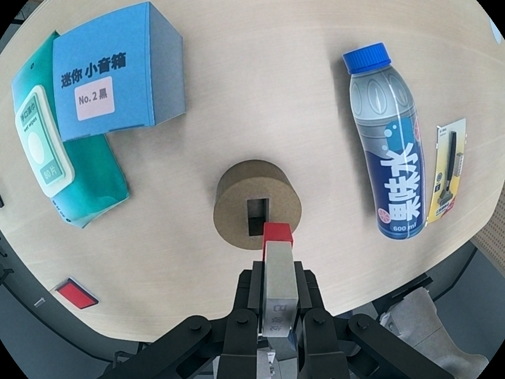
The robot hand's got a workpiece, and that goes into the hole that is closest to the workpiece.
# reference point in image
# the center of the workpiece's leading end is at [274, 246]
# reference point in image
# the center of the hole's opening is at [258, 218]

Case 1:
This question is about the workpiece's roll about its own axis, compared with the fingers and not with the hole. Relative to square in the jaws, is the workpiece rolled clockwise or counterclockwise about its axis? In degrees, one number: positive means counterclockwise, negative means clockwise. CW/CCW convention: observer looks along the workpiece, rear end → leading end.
-2
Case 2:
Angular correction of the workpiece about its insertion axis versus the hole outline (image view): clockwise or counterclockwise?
counterclockwise
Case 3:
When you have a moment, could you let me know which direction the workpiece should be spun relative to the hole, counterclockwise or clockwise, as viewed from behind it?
Counterclockwise
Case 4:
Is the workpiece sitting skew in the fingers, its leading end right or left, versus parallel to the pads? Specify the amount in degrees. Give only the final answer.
0 deg
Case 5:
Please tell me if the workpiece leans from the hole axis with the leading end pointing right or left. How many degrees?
right, 6 deg
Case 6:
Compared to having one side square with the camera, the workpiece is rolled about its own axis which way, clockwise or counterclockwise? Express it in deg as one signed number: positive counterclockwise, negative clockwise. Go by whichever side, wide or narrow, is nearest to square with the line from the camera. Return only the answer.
-8
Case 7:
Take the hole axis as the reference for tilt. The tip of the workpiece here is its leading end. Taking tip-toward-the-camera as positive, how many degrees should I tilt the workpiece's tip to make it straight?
12 degrees
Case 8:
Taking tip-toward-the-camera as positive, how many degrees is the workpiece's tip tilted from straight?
-12 degrees
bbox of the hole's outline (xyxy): [246, 198, 269, 236]
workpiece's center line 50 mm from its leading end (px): [277, 298]
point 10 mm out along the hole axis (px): [259, 225]
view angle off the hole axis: 36 deg
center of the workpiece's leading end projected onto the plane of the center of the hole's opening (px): [267, 217]
